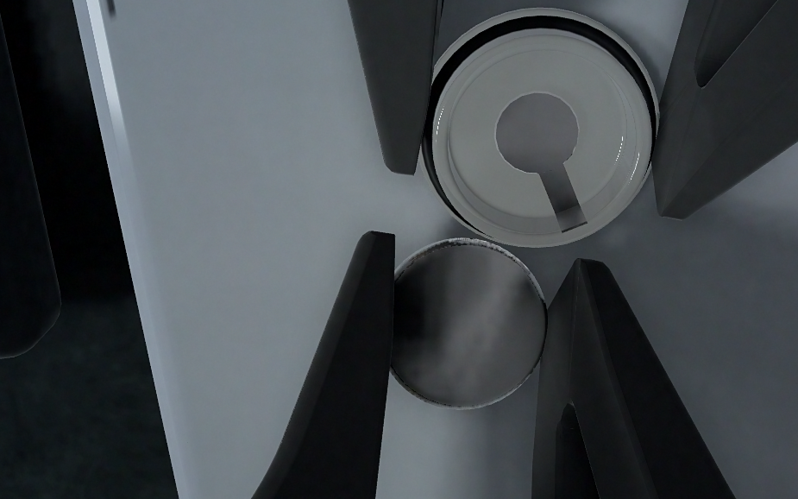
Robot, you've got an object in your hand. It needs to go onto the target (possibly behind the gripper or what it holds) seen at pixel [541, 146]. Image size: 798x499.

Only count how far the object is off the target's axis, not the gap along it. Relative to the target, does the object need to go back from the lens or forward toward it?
Forward toward the lens, 18.2 mm.

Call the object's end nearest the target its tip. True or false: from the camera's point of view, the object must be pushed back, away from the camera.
False

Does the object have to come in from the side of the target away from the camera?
Yes

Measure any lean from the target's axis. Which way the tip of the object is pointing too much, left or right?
It points too much to the left.

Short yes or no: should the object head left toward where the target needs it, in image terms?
No

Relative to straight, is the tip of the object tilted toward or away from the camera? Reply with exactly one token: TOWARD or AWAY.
AWAY

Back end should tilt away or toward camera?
away
